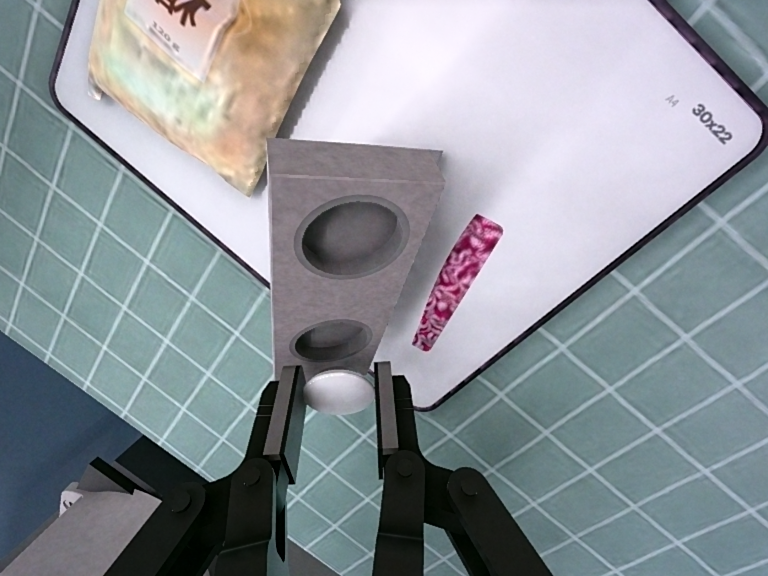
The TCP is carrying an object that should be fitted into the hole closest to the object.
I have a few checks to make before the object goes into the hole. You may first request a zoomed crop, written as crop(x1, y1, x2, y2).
crop(260, 290, 400, 430)
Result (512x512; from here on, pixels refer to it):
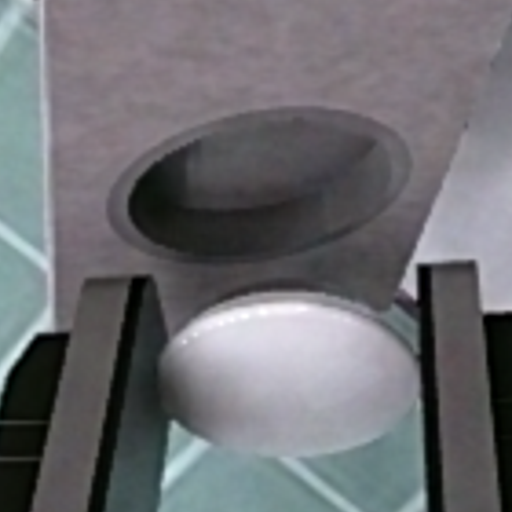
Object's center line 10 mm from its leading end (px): x=288, y=407
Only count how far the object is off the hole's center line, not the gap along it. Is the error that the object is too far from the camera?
Yes
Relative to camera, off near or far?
Far
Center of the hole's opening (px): x=263, y=192
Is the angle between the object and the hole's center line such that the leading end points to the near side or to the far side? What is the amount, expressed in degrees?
11.5° to the far side
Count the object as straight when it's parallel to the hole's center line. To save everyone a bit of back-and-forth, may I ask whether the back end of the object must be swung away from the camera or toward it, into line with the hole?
Away
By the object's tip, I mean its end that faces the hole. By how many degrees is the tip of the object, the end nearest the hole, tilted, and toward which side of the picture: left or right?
10.4° to the right
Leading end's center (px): x=292, y=328
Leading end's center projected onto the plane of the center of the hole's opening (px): x=274, y=225
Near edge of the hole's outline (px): x=251, y=123
